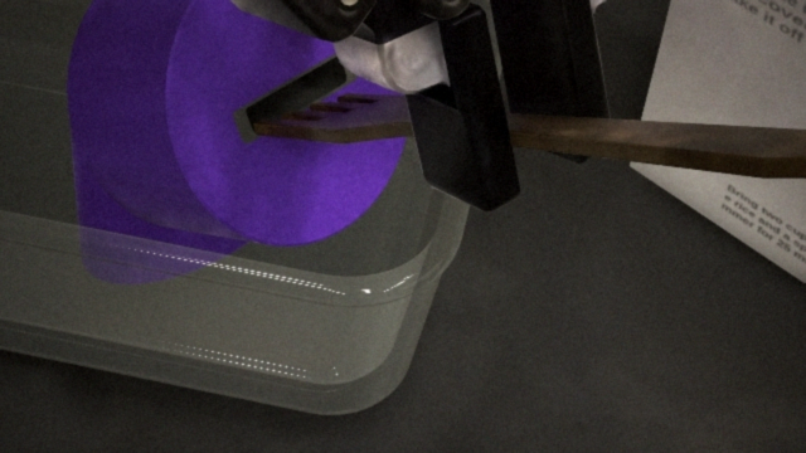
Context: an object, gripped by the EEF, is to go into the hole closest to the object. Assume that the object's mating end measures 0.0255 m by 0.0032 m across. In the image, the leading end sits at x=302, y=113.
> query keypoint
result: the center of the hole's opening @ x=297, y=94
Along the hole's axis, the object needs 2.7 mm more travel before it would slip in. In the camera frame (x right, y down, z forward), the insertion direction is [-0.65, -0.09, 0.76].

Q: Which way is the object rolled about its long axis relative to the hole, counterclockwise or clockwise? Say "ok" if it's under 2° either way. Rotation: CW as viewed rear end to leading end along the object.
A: Clockwise
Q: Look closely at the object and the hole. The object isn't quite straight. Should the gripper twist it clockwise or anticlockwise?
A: anticlockwise
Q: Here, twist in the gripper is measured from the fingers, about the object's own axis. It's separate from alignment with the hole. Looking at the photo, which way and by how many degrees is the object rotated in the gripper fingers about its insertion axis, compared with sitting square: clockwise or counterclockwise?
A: clockwise, 7.6°
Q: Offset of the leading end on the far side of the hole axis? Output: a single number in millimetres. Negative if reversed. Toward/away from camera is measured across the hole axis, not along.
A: -0.5
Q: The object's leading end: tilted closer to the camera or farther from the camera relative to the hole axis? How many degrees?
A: 11.1° farther
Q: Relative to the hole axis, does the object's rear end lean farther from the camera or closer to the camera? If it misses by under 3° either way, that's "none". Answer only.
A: Closer
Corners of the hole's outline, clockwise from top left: x=244, y=109, x=339, y=54, x=348, y=80, x=254, y=136
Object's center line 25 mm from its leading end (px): x=353, y=117
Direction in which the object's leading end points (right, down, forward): [-0.49, -0.09, 0.87]
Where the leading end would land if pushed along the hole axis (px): x=295, y=113
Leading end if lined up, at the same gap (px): x=305, y=95
